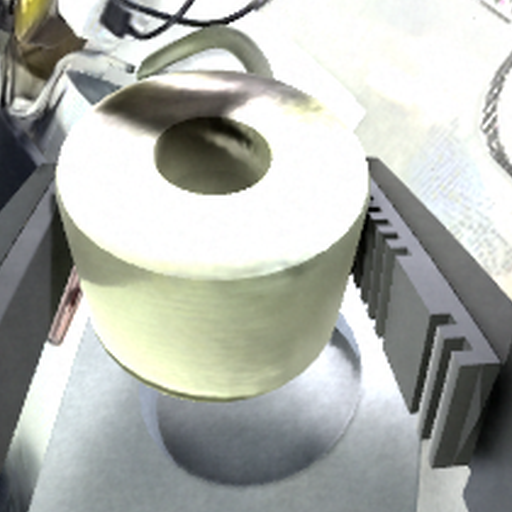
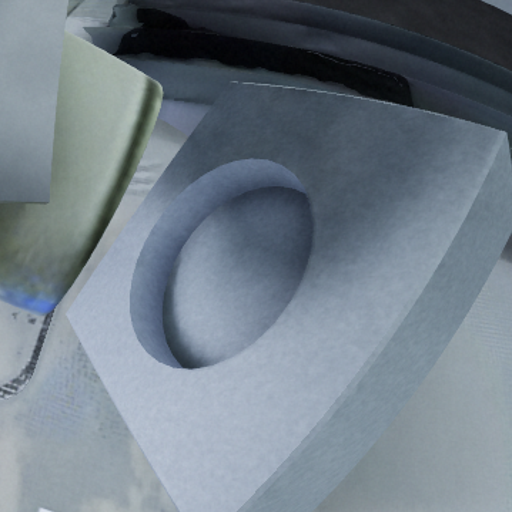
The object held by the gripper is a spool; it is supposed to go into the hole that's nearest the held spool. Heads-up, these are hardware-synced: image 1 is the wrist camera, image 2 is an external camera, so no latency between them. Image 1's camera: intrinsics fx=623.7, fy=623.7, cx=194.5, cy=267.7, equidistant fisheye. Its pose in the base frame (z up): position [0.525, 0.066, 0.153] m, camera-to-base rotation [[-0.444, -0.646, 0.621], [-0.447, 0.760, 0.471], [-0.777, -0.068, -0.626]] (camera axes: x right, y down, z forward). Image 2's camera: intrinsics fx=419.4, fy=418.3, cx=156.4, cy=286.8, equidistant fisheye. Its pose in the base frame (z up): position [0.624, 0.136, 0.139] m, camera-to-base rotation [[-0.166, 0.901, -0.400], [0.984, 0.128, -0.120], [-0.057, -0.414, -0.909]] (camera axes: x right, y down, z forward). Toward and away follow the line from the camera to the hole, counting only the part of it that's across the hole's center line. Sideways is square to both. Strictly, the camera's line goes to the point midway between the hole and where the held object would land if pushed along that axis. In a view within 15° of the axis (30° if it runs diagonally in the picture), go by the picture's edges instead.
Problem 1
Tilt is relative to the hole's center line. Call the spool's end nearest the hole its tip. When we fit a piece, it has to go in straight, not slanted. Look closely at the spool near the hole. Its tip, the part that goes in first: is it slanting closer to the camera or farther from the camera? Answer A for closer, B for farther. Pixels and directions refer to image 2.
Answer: A

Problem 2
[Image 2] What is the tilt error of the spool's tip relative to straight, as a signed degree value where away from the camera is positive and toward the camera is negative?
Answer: -14°

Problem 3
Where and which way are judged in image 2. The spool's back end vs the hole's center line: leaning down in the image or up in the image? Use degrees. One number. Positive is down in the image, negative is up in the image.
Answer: 6

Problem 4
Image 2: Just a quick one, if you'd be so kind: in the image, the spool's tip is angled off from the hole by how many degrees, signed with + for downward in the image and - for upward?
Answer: -6°
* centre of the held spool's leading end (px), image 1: (213, 291)
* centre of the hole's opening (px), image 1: (246, 374)
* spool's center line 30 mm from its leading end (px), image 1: (213, 153)
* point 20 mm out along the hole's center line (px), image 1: (221, 326)
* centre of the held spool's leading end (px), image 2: (95, 197)
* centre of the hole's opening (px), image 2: (208, 254)
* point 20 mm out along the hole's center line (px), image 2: (135, 203)
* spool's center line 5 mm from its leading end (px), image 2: (68, 183)
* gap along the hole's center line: 26.8 mm
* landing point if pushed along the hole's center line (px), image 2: (200, 266)
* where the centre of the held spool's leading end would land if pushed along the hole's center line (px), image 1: (248, 361)
